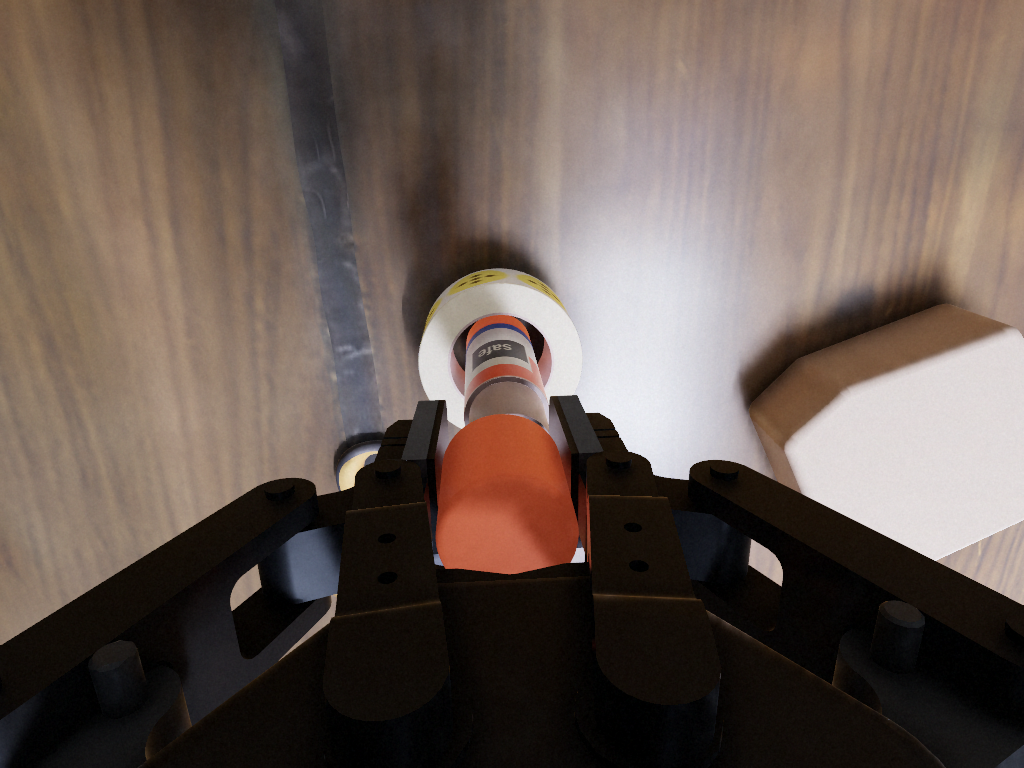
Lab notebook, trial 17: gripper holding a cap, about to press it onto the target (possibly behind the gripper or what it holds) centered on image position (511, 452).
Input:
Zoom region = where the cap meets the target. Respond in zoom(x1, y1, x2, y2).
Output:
zoom(340, 220, 680, 560)
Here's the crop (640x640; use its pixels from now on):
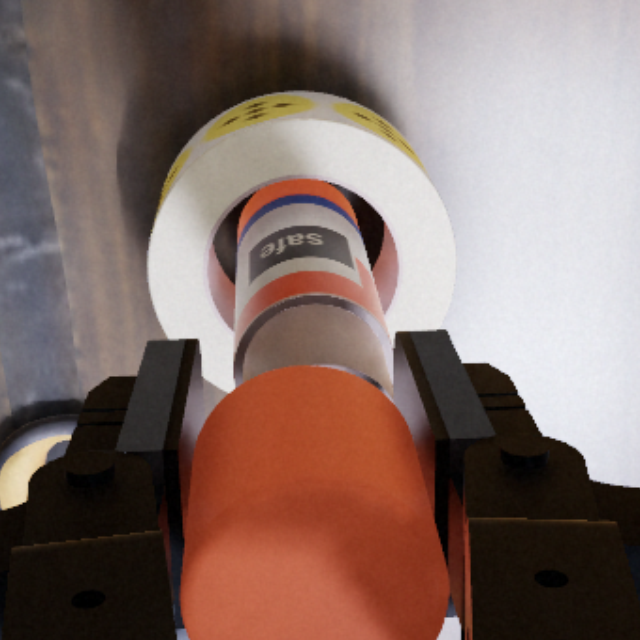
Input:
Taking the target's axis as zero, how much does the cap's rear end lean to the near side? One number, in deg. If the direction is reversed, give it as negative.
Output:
+2
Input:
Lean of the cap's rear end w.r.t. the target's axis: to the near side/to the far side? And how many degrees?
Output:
2° to the near side
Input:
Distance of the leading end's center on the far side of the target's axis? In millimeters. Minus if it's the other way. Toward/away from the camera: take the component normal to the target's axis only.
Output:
-12.1
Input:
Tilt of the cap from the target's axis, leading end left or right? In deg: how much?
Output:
0°
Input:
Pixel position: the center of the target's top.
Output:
x=322, y=437
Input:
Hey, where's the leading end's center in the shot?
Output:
x=304, y=468
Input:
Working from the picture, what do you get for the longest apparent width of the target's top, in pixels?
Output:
162
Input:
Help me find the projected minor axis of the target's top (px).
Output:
143
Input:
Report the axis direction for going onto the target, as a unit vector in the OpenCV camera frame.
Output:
[-0.06, -0.37, 0.93]
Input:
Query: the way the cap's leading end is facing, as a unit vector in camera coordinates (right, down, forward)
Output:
[-0.05, -0.34, 0.94]
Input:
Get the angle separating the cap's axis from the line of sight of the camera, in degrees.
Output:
27
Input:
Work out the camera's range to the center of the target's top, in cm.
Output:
17.5 cm
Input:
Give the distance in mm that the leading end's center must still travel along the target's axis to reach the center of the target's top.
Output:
30.0 mm
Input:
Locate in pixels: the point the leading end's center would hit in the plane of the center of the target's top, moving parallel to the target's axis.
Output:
x=295, y=365
